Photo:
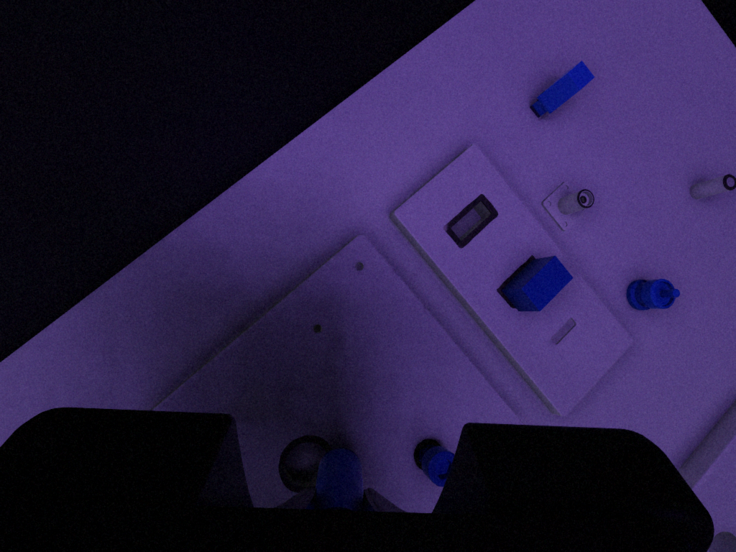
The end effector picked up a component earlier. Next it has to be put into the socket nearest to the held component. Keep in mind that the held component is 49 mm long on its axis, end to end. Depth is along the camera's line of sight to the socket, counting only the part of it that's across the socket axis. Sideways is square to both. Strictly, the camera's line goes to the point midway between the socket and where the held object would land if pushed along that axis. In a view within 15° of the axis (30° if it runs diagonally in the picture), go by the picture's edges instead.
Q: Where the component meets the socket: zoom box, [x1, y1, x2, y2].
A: [260, 390, 410, 540]
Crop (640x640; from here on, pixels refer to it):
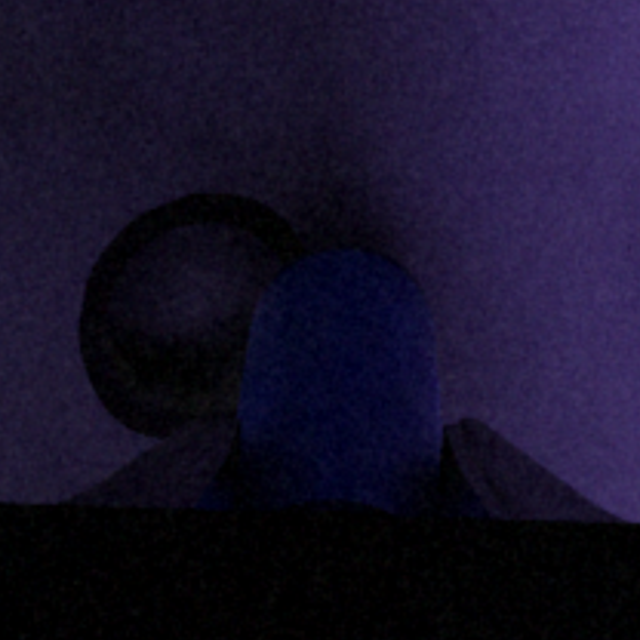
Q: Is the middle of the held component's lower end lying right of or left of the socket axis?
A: Right
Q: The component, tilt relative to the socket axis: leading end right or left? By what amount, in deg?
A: Right, 10 deg
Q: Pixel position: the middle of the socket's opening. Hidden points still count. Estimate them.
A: [201, 320]
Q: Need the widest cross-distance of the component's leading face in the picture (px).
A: 186 px
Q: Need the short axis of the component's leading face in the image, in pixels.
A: 182 px
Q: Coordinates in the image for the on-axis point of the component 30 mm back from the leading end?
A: [336, 489]
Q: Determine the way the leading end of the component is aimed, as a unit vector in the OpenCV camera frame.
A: [-0.04, 0.01, 1.00]
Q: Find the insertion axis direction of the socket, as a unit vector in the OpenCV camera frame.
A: [-0.21, 0.08, 0.97]
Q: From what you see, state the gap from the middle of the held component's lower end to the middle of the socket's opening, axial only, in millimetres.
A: 8 mm
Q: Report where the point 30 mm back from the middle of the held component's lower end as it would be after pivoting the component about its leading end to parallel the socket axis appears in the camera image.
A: [406, 459]
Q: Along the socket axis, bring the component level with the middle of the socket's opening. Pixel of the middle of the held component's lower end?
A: [329, 306]
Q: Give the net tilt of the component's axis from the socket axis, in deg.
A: 10 deg
